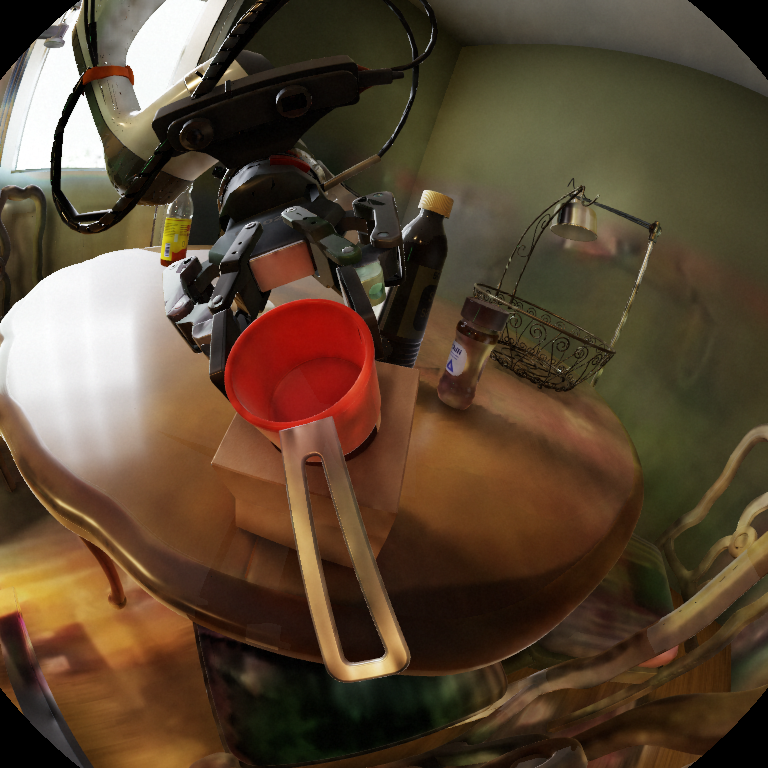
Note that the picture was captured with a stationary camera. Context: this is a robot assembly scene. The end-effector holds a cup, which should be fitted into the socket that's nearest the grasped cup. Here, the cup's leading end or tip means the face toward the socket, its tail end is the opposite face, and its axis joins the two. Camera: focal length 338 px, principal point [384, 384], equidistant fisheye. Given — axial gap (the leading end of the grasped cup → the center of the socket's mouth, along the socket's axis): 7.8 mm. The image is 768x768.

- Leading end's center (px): [321, 405]
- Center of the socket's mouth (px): [322, 413]
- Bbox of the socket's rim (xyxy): [264, 369, 380, 466]
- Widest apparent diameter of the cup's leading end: 119 px
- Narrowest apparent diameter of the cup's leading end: 102 px
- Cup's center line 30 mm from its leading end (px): [299, 364]
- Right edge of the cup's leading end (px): [380, 394]
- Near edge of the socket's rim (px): [326, 466]
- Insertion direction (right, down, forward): [-0.10, 0.65, 0.76]
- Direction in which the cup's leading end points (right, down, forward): [0.09, 0.50, 0.86]
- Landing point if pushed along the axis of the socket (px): [322, 415]
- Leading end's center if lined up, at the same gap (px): [321, 402]
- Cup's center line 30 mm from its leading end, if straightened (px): [317, 352]
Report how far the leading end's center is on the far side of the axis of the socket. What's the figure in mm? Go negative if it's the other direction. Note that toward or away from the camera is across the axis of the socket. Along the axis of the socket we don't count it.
-1.4
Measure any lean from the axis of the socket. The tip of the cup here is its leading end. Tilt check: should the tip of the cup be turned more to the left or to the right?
left
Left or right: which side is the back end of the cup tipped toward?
Left
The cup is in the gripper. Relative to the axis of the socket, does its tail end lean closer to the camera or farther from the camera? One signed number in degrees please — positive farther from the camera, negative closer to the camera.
-8
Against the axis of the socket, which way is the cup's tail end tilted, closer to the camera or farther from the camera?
Closer
